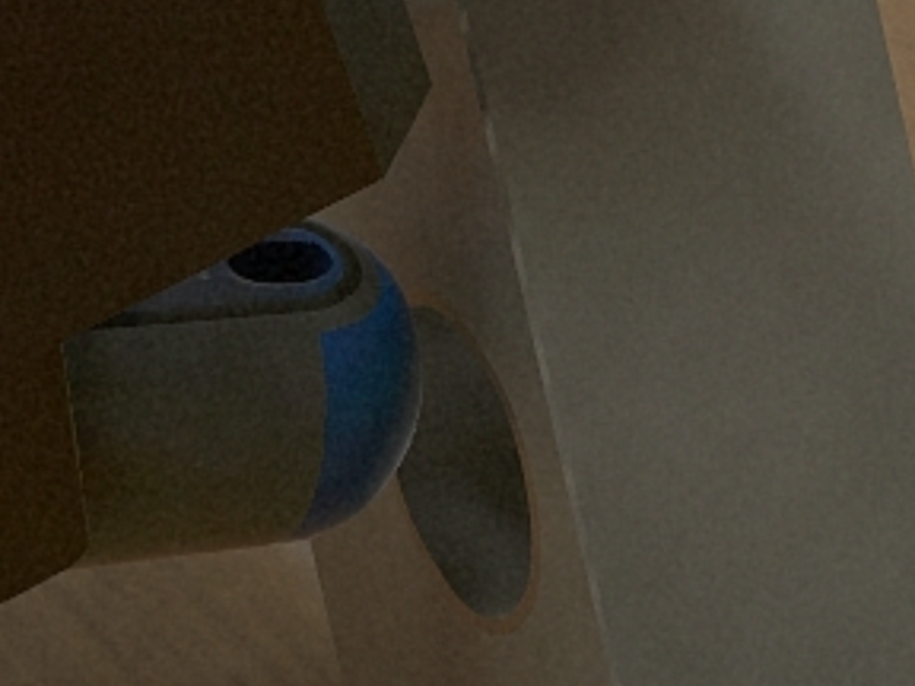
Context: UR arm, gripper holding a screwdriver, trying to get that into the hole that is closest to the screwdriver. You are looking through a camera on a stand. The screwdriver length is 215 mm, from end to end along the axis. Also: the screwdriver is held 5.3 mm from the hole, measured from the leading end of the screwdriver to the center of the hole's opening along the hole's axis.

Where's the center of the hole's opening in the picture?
(453,462)
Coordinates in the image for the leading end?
(397,364)
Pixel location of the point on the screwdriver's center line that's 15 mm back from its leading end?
(265,377)
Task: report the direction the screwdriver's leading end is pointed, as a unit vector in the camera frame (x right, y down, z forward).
[0.85, -0.05, 0.52]
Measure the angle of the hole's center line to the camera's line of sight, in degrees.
67.6
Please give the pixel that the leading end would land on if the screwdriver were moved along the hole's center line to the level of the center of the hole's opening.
(442,352)
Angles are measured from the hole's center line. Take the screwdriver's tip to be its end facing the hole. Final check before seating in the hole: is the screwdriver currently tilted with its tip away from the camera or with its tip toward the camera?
It is tilted with its tip 5.4° away from the camera.
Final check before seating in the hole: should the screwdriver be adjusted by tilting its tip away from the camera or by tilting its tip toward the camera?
It should be adjusted by tilting its tip 5.4° toward the camera.
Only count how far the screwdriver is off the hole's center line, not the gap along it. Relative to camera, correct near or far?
Far
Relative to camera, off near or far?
Near
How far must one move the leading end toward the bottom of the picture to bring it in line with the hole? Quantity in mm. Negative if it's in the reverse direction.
12
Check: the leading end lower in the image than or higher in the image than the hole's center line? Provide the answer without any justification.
Higher
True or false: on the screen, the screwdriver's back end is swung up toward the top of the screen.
True
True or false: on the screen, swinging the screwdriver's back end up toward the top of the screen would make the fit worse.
True
